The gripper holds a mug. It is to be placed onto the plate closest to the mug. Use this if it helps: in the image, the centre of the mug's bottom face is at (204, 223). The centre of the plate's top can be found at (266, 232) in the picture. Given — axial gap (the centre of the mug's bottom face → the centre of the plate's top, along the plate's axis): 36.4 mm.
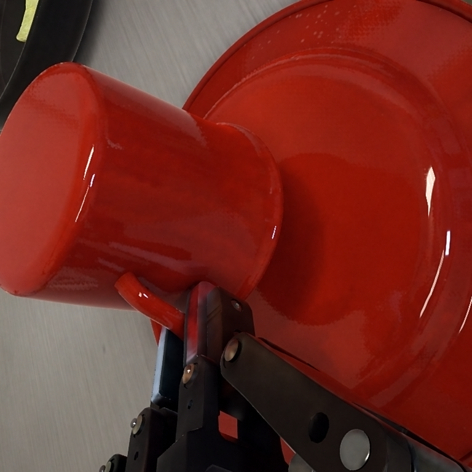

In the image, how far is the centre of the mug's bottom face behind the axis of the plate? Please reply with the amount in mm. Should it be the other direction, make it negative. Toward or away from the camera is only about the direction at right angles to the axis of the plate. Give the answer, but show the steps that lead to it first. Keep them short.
Leading end at (204, 223), plate at (266, 232)
Gap along the axis ≈ 36.4 mm
Pushed straight on, it lands at (256, 231)
Its miss has a component of 9.5 px away from the viewer
Scale that way ≈ 1.5 px/mm
Offset = 9.5 / 1.5 = 6.3 mm
=> 6.3
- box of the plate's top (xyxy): [176, 91, 403, 379]
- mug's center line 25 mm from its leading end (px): (160, 211)
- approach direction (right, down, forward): [0.69, 0.09, 0.72]
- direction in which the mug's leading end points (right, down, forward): [0.67, 0.18, 0.71]
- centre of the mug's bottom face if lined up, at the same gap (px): (213, 224)
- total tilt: 6°
